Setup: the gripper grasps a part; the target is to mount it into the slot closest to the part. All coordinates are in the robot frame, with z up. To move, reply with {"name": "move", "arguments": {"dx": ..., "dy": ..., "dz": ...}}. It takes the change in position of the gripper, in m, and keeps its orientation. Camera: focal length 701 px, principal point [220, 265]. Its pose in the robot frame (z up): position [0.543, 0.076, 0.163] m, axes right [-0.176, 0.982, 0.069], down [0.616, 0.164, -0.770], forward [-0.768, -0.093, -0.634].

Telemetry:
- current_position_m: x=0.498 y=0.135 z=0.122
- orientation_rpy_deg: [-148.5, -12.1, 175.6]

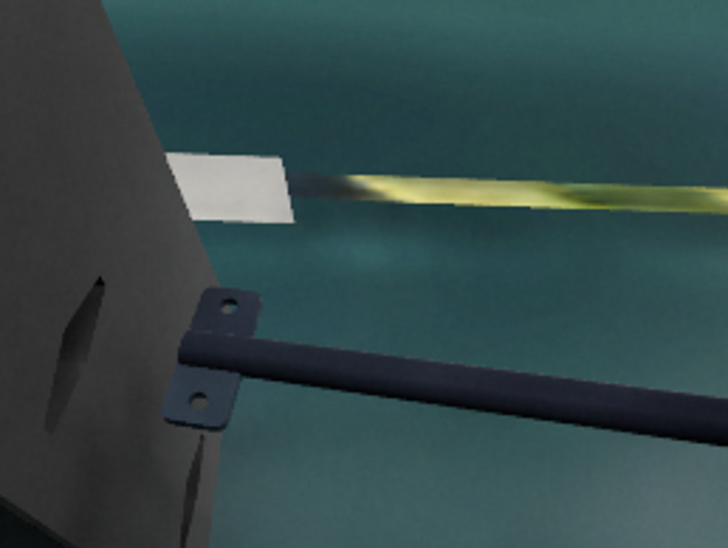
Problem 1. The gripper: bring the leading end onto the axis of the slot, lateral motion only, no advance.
{"name": "move", "arguments": {"dx": 0.003, "dy": -0.001, "dz": 0.003}}
